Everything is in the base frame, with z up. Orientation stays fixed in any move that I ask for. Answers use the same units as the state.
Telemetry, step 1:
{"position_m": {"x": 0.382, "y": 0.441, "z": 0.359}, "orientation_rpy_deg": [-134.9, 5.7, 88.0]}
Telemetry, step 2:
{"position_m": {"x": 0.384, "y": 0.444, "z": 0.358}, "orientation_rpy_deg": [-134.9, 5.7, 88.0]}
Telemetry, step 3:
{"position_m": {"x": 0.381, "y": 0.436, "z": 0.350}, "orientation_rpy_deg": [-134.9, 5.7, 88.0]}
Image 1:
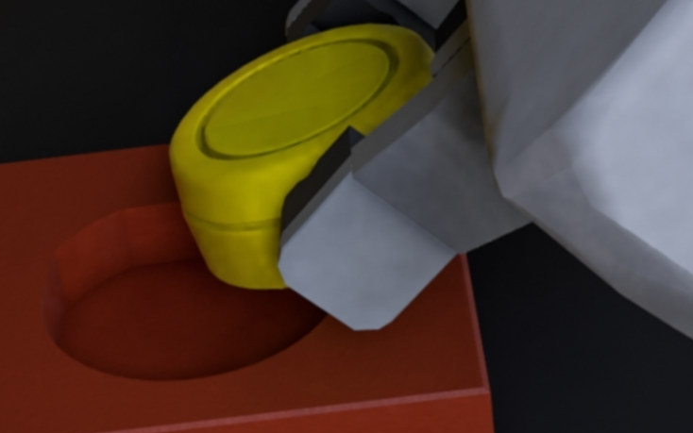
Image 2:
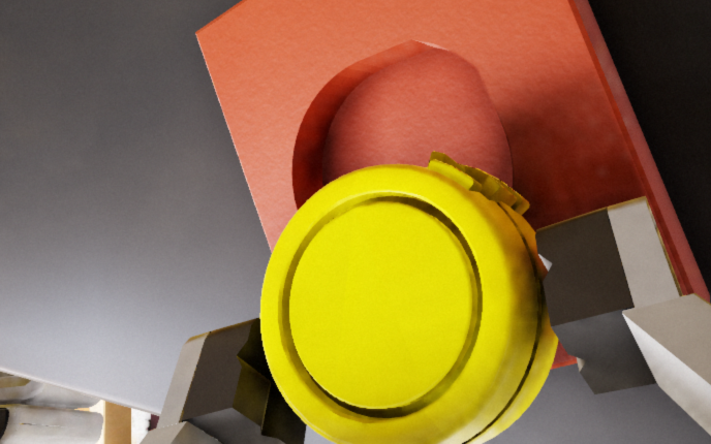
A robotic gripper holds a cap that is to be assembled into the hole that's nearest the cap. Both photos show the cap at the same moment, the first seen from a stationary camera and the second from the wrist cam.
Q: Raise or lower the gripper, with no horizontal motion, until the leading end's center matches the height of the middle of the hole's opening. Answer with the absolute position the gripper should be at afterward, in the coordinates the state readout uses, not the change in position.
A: {"x": 0.381, "y": 0.436, "z": 0.340}

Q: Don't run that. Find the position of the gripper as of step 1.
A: {"x": 0.382, "y": 0.441, "z": 0.359}
